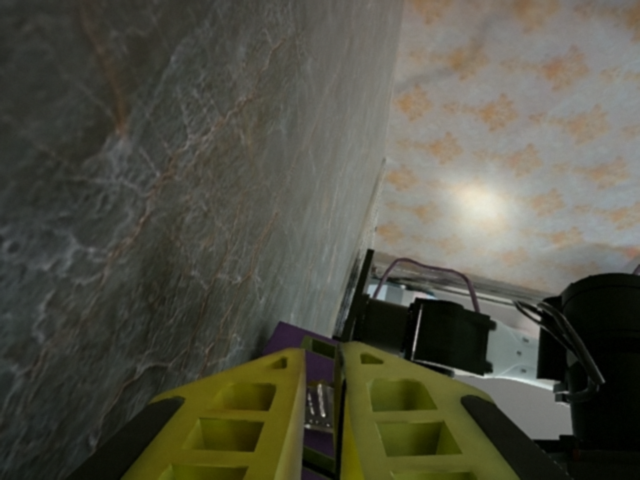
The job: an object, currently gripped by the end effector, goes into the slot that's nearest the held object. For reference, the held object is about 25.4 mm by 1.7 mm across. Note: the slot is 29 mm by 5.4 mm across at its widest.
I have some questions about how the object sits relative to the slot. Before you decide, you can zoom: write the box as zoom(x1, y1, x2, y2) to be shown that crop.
zoom(210, 270, 420, 480)
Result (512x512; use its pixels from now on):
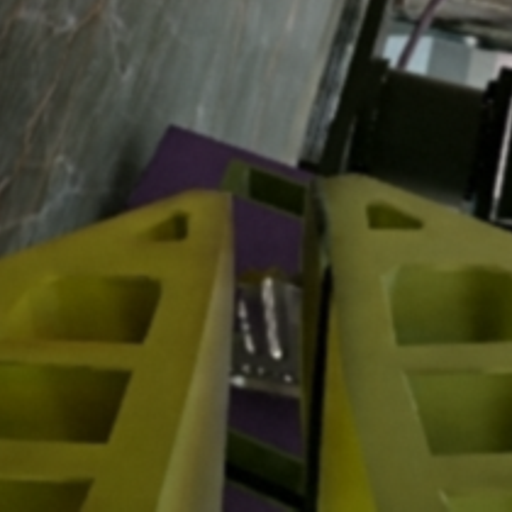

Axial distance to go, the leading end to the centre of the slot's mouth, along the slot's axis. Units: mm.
Unclear when looking along the axis: roughly 0 to 8 mm. A look from the side would settle it.

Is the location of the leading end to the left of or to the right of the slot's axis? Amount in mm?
right, 7.9 mm

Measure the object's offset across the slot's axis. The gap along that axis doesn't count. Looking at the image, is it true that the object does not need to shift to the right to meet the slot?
Yes

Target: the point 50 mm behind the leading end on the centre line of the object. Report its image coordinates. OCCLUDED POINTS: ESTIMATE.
[274, 277]

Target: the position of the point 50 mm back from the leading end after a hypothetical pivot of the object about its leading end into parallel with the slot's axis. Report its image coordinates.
[278, 247]

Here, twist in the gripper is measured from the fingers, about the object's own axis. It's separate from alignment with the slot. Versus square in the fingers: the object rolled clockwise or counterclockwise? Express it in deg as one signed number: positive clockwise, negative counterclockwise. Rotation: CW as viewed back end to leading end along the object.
+10

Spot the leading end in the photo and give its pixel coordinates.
[282, 391]

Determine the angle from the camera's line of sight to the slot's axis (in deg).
13°

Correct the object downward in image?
Yes

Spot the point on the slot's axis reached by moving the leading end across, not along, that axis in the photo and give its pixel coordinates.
[226, 451]

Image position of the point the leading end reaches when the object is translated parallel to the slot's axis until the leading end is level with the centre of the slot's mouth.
[282, 394]

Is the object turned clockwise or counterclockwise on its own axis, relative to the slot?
counterclockwise

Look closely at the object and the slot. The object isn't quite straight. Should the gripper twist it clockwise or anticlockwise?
clockwise

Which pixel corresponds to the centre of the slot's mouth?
[226, 453]

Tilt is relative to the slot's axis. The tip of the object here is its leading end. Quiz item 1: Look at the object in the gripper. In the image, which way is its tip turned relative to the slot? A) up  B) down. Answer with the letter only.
A

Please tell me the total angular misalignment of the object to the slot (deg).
4°
